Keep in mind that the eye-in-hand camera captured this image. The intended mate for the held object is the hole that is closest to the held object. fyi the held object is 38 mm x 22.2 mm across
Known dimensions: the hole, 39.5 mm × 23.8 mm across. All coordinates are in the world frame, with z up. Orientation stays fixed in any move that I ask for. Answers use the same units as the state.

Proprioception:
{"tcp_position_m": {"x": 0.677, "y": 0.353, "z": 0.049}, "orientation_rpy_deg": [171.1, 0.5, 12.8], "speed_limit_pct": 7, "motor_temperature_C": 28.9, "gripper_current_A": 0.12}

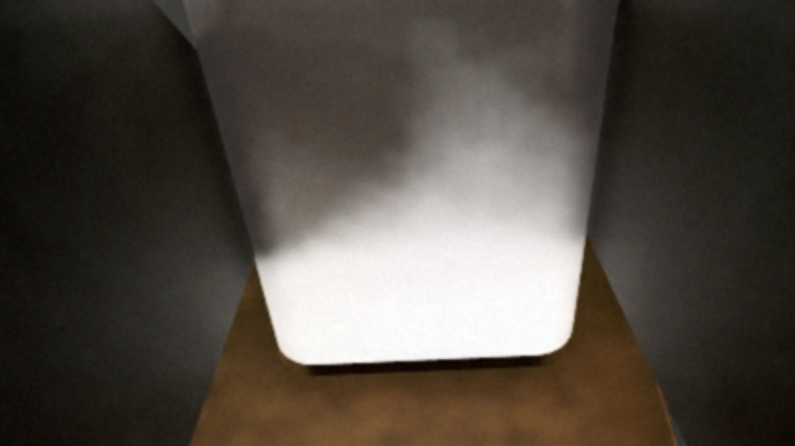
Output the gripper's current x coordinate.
0.677
